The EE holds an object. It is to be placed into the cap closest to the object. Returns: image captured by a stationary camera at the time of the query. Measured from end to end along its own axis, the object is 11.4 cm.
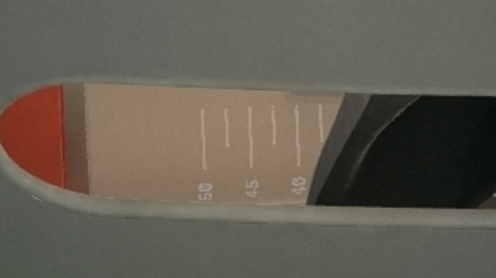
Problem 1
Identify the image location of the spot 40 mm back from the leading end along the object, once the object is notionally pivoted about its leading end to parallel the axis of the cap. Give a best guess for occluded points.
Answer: (309, 130)
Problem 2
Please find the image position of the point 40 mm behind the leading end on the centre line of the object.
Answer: (309, 127)
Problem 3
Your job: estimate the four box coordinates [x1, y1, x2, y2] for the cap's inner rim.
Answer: [59, 35, 65, 211]
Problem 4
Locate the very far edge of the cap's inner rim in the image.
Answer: (64, 122)
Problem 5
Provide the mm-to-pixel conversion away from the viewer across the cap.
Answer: 0.1
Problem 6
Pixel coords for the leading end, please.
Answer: (88, 138)
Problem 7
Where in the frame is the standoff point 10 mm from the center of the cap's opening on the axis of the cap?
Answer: (118, 120)
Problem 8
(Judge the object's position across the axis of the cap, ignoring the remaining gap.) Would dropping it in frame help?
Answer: No
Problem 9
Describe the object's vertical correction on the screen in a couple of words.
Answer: Move it up
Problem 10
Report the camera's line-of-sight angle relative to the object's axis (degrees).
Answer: 89°
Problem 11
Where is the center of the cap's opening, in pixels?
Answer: (62, 122)
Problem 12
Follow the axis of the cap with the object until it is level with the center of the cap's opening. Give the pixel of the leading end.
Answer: (63, 139)
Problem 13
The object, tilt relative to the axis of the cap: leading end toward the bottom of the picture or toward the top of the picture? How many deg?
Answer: Down, 1°
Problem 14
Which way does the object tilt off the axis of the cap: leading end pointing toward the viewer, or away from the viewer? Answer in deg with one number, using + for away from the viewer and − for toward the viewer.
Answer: +1
